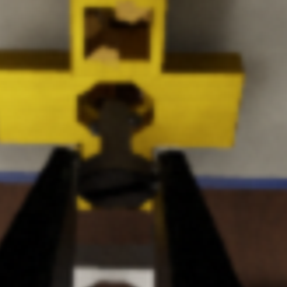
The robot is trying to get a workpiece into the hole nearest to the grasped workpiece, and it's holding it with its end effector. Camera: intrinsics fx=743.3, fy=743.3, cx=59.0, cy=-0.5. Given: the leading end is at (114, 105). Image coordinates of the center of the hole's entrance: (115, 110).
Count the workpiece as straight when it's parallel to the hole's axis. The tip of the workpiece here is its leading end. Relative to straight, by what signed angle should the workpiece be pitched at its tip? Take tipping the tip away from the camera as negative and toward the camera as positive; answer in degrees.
-11.9°
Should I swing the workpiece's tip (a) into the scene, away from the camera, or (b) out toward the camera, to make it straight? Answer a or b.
a
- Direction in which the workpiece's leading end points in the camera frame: [0.03, -0.74, 0.67]
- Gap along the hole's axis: 0.5 mm
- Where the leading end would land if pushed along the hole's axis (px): (114, 103)
